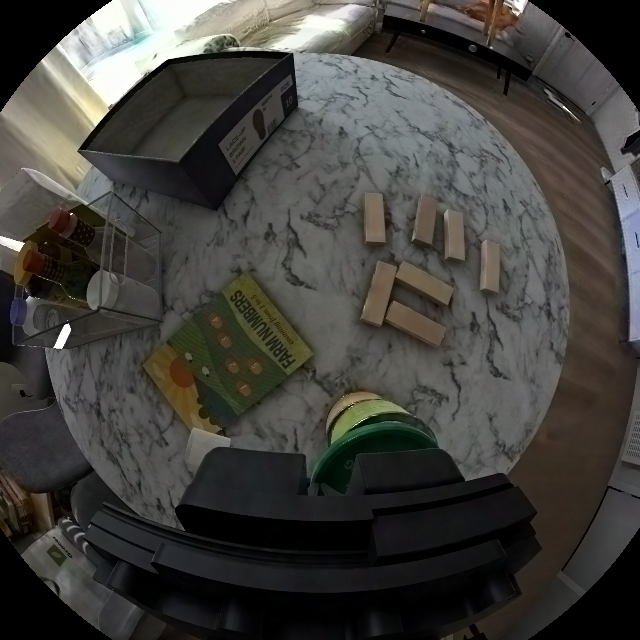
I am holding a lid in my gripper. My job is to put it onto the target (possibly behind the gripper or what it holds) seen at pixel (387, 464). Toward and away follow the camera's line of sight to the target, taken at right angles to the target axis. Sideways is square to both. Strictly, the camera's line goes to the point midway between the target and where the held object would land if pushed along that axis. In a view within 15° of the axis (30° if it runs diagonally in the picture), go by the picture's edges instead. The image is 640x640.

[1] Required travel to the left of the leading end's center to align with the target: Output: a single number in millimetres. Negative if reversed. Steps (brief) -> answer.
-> Leading end at (380, 485), target at (387, 464)
Gap along the axis ≈ 32.2 mm
Pushed straight on, it lands at (372, 465)
Its miss has a component of 14.5 px to the left
Scale that way ≈ 1.34 px/mm
Offset = 14.5 / 1.34 = 10.8 mm
Final answer: -10.8
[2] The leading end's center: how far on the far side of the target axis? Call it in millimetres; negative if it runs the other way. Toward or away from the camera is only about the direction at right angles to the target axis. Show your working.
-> Leading end at (380, 485), target at (387, 464)
Gap along the axis ≈ 32.2 mm
Pushed straight on, it lands at (372, 465)
Its miss has a component of 6.0 px nearer to the camera
Scale that way ≈ 1.13 px/mm
Offset = 6.0 / 1.13 = 5.3 mm
Final answer: -5.3
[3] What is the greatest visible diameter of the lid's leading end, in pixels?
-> 136
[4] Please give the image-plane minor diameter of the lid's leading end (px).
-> 107
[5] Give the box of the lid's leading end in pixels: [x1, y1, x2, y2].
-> [310, 422, 443, 534]
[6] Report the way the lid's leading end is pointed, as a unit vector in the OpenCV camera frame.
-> [0.00, 0.09, 1.00]
